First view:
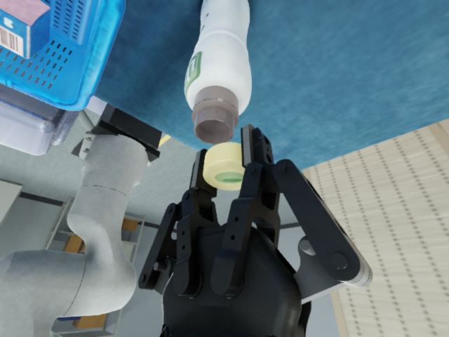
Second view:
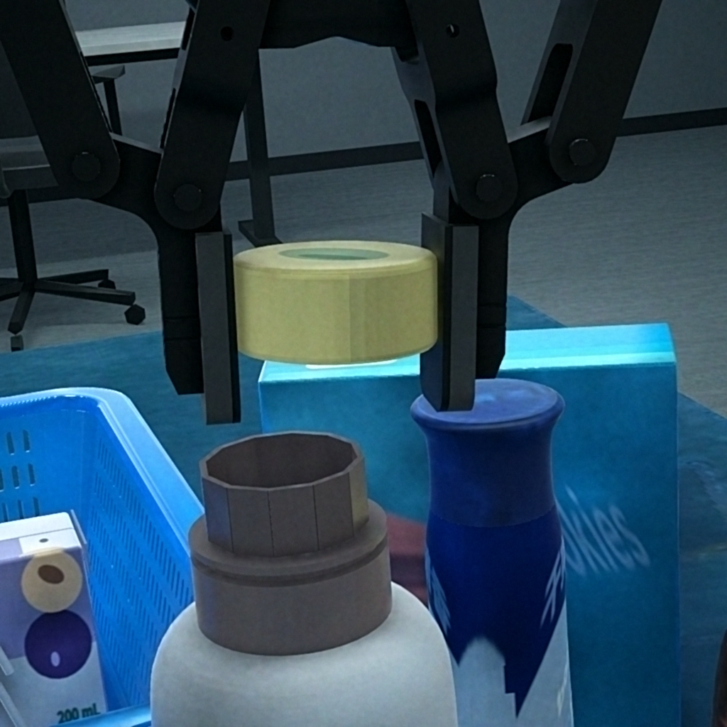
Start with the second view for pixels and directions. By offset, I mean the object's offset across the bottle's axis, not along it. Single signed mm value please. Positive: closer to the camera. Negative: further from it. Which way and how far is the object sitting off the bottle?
8.1
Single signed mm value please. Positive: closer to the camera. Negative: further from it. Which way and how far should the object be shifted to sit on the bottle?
-8.1
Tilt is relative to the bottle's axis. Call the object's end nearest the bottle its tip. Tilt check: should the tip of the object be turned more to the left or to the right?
right
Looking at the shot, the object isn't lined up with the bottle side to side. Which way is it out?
Right
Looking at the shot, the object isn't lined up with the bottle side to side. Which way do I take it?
Left
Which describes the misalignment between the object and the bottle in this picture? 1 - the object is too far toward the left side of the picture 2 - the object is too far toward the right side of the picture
2
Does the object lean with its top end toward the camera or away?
away
